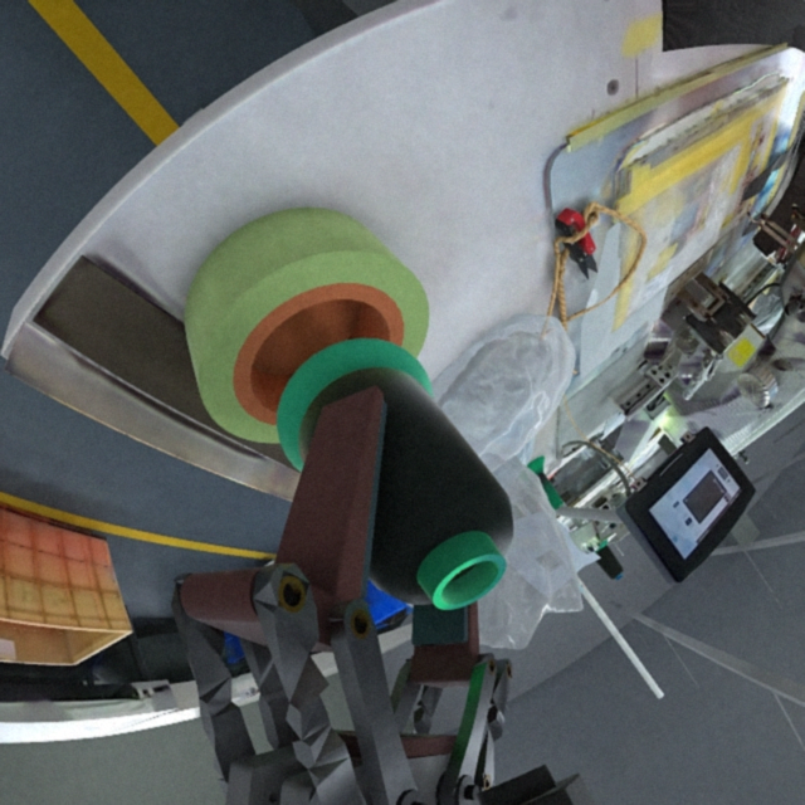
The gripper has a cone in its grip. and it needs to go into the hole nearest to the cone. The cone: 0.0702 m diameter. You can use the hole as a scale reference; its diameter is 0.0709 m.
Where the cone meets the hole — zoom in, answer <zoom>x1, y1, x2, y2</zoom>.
<zoom>170, 180, 620, 630</zoom>
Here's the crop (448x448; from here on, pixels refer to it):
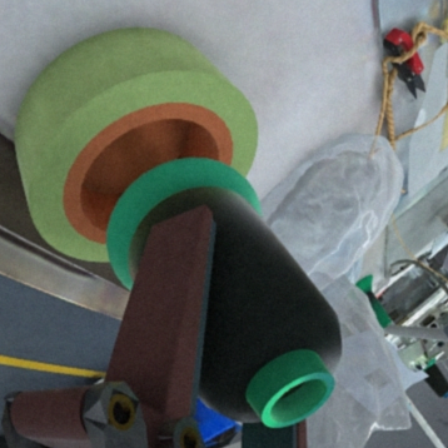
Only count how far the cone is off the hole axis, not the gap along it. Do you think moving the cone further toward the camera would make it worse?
No
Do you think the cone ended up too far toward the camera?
No
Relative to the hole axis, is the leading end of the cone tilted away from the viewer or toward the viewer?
Away
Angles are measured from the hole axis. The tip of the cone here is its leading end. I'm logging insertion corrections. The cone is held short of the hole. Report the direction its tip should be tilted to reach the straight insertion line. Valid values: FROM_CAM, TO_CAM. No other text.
TO_CAM
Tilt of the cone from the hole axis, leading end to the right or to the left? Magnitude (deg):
Right, 0.2 degrees
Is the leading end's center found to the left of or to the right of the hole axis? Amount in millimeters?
Right, 1 mm
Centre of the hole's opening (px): (152, 182)
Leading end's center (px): (186, 235)
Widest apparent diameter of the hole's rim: 151 px
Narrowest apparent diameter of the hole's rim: 99 px
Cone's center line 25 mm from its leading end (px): (205, 267)
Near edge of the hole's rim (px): (124, 132)
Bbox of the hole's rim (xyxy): [80, 118, 218, 234]
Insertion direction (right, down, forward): [-0.49, -0.71, 0.50]
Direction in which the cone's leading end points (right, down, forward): [-0.38, -0.46, 0.80]
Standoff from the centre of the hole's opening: 32 mm
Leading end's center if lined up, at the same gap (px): (181, 232)
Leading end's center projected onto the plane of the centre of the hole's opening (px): (157, 186)
